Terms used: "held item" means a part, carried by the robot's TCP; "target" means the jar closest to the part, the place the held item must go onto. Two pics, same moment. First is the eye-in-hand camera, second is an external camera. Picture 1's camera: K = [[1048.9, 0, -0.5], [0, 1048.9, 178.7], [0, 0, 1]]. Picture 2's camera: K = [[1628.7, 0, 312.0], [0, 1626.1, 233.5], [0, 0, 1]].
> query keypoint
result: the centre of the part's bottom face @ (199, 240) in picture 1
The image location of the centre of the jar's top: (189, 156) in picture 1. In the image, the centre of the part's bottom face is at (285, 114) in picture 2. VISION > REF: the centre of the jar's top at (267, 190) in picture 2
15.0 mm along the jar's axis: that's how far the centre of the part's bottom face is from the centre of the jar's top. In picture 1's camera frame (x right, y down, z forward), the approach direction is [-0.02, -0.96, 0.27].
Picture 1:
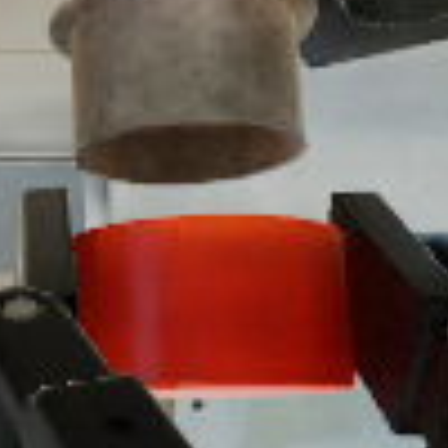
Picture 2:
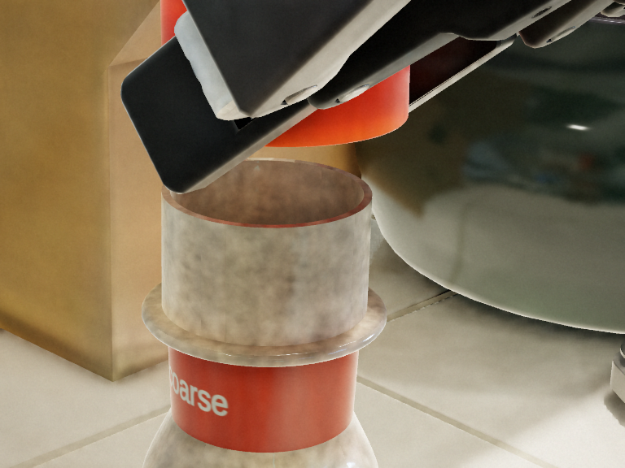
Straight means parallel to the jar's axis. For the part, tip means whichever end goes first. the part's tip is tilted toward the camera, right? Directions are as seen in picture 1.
yes
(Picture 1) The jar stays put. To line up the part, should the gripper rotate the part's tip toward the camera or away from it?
Rotate the tip 2° away from the camera.
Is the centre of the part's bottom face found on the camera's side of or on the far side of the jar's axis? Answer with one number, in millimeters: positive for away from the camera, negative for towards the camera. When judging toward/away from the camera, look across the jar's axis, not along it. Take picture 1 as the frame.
-3.8
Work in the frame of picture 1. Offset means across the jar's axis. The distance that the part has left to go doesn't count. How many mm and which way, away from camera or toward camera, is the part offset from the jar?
3.8 mm toward the camera.
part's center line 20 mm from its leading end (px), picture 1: (206, 369)
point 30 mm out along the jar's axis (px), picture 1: (201, 339)
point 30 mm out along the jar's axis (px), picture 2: (270, 26)
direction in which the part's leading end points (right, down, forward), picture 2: [-0.01, 0.94, 0.33]
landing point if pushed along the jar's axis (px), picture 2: (283, 195)
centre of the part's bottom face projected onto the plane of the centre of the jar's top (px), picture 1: (193, 149)
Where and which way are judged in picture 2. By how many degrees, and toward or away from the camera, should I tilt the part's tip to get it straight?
2 degrees, away from the camera.
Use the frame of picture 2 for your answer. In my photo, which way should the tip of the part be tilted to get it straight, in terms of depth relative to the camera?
Away from the camera
